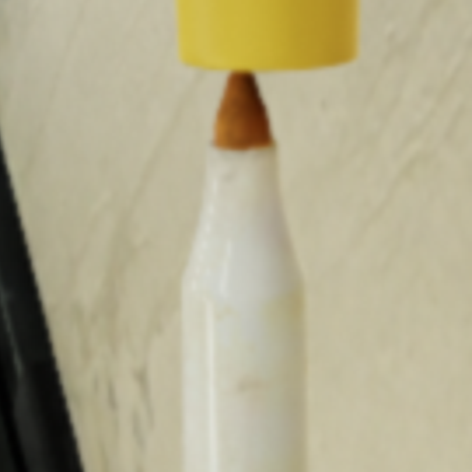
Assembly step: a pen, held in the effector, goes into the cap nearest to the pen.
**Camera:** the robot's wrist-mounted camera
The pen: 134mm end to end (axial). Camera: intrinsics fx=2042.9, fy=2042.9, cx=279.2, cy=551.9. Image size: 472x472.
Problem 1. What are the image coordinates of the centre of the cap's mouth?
[269, 58]

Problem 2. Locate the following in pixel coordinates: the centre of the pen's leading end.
[241, 67]

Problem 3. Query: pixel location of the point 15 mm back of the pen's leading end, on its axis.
[245, 307]

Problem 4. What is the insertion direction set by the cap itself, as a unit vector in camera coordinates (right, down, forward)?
[-0.02, -0.93, -0.37]

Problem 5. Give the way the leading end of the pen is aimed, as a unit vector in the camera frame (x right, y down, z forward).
[-0.01, -0.90, -0.43]

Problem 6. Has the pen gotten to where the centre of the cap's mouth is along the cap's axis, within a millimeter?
yes

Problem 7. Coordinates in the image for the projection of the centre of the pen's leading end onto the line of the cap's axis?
[269, 65]

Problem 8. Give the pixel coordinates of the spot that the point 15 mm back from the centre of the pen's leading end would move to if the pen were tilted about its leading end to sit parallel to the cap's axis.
[248, 312]

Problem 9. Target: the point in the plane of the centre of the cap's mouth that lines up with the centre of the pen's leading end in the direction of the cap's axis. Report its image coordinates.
[241, 60]

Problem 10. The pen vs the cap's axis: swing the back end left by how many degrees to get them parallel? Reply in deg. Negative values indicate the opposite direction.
-0.8

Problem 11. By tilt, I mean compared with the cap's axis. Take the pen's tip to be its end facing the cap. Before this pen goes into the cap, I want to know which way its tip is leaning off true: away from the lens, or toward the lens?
Toward the lens

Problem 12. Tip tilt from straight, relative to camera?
4.1° toward the camera.

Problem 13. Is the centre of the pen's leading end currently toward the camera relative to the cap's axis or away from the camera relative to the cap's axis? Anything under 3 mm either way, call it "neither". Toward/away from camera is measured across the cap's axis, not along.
neither
